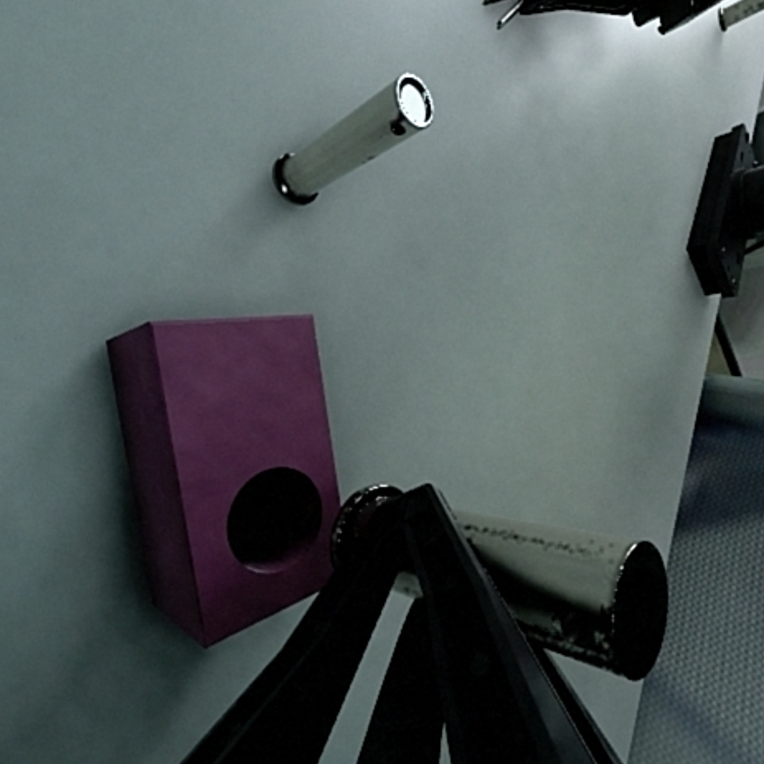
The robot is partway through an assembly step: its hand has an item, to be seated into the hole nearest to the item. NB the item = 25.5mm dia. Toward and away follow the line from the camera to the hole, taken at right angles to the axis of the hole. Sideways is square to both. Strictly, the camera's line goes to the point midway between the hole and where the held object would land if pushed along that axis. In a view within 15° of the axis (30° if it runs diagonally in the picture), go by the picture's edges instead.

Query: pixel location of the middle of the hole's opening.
(278,519)
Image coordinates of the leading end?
(373,537)
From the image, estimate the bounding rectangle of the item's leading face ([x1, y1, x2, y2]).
[328, 483, 411, 592]
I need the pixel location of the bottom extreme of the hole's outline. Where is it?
(259,572)
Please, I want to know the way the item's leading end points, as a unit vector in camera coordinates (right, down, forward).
[-0.69, 0.04, 0.72]
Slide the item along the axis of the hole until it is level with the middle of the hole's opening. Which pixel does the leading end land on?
(319,522)
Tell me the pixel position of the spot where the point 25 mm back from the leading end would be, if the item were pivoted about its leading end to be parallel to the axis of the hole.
(449,557)
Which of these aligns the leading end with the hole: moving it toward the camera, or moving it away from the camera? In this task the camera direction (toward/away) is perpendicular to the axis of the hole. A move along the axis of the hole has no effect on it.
toward
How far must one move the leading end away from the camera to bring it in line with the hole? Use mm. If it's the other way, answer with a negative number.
-12.6
